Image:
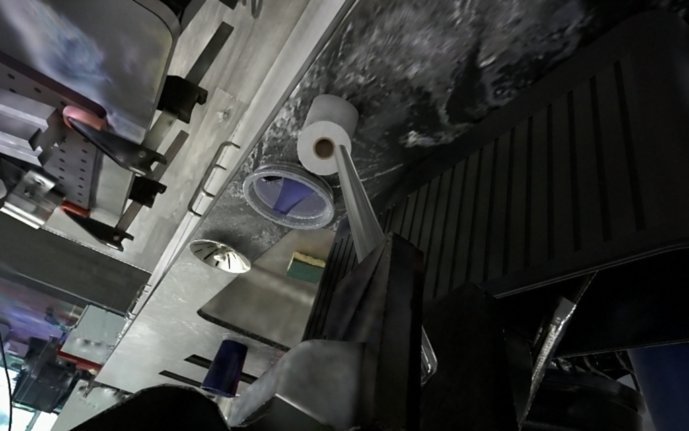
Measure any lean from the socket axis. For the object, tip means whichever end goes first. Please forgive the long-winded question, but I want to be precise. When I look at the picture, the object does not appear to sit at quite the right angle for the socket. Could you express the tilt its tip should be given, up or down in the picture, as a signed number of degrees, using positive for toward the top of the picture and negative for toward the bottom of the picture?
-2°

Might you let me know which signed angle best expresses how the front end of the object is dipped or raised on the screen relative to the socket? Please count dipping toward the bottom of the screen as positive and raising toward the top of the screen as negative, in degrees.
-2°

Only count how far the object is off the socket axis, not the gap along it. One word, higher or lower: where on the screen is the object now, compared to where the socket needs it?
lower

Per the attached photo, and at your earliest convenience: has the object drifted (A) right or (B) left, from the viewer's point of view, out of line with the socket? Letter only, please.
A
